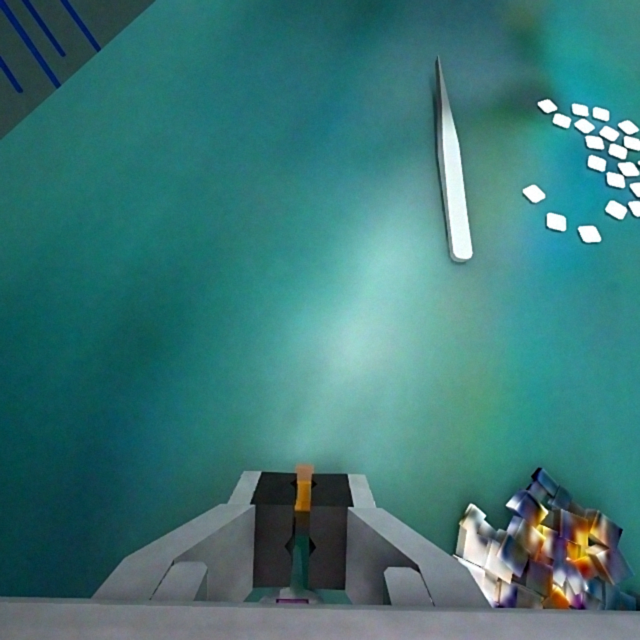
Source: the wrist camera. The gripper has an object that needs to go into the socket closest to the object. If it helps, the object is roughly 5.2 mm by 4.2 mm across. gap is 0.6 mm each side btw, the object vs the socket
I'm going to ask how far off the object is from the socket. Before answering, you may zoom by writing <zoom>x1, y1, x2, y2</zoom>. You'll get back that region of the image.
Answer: <zoom>170, 370, 440, 640</zoom>
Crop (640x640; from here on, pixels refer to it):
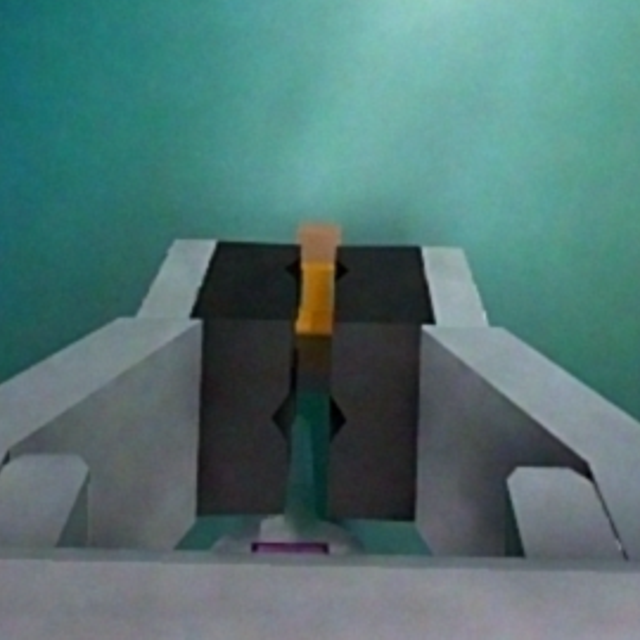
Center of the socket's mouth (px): (289, 562)
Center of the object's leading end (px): (314, 379)
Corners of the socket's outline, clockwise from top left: (257, 545), (322, 546), (323, 580), (253, 579)
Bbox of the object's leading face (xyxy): [290, 364, 338, 394]
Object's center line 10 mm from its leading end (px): (317, 294)
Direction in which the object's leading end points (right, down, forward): [-0.03, 1.00, 0.06]
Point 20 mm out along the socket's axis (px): (301, 319)
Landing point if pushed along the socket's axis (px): (308, 512)
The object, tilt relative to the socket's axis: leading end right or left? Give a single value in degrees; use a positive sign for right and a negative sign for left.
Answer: 1
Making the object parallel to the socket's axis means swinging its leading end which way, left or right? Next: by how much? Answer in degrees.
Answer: 1° left
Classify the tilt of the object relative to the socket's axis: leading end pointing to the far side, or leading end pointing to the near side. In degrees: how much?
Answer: 23° to the far side
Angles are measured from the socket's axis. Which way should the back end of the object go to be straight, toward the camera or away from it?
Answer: Away from the camera, by 23°.
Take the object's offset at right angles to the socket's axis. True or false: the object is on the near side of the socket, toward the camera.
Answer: False
